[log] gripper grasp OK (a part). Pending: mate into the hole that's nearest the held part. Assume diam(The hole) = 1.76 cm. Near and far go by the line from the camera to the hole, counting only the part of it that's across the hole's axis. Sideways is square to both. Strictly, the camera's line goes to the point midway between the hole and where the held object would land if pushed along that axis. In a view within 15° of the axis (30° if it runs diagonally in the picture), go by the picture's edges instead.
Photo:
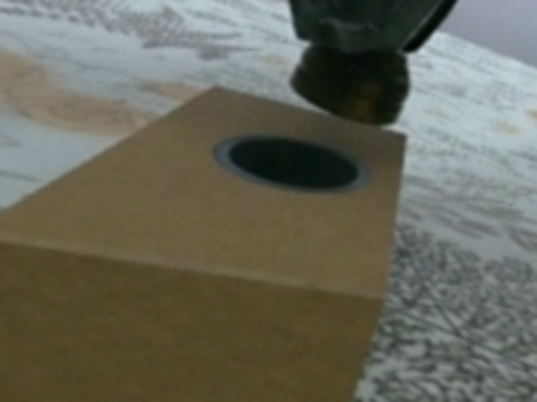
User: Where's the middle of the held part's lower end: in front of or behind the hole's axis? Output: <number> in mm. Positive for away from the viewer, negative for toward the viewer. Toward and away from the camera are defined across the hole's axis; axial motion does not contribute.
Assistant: +1.3
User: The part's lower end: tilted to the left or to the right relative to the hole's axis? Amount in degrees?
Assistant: Left, 7 degrees
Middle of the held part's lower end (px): (344, 102)
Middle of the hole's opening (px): (296, 162)
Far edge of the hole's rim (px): (303, 143)
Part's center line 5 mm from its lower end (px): (357, 73)
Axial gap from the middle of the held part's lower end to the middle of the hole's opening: 10.5 mm
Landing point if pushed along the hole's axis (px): (325, 165)
